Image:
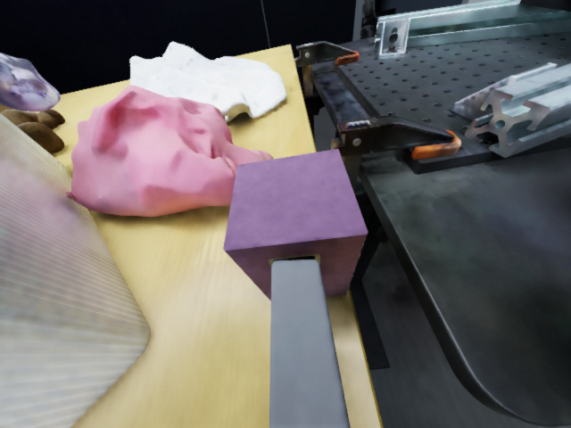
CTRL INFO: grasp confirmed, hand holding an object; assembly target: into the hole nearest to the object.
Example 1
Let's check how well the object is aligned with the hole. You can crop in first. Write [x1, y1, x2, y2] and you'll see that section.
[130, 128, 430, 428]
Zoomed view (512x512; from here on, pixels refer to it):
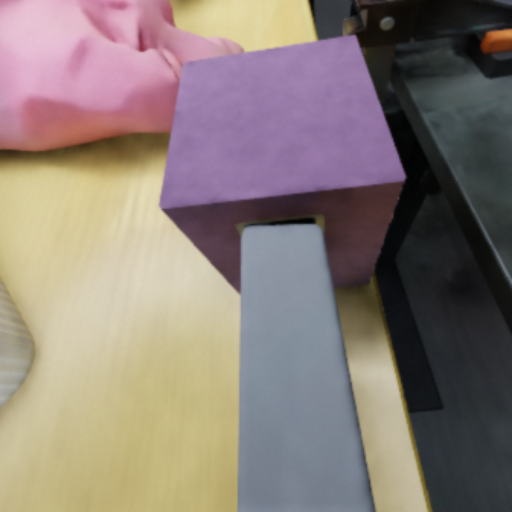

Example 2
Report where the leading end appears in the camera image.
(281, 232)

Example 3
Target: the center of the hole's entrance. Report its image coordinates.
(281, 228)

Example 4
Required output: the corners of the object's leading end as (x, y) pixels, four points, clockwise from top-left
(241, 225), (317, 217), (318, 238), (247, 245)

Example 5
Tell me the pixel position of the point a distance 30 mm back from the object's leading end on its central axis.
(295, 416)

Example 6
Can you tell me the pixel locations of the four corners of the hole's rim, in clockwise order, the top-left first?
(243, 224), (315, 216), (316, 231), (250, 238)

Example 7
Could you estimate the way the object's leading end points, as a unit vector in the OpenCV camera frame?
[-0.03, -0.68, 0.73]

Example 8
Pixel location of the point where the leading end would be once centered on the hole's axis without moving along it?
(282, 250)

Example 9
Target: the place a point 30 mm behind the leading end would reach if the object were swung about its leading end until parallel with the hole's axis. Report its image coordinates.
(295, 418)

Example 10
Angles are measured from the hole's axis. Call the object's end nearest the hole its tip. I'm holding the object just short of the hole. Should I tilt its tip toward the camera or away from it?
Toward the camera.

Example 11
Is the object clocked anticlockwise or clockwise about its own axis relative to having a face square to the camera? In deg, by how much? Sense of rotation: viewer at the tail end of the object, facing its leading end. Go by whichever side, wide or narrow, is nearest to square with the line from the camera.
Anticlockwise, 3°

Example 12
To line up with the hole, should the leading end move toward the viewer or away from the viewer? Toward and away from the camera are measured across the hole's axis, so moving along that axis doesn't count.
Away

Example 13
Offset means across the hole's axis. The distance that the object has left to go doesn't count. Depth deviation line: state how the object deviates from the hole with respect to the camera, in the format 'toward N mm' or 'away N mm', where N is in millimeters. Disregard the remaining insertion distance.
toward 11.2 mm
